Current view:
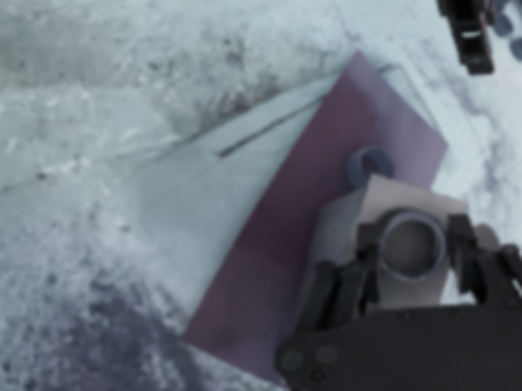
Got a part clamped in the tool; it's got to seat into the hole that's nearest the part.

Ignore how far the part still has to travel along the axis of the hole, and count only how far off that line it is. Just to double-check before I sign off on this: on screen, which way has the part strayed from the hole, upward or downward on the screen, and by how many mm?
Downward, 3.9 mm
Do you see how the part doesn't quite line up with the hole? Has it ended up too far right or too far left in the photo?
It's ended up too far right.
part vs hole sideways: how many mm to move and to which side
4.6 mm, left
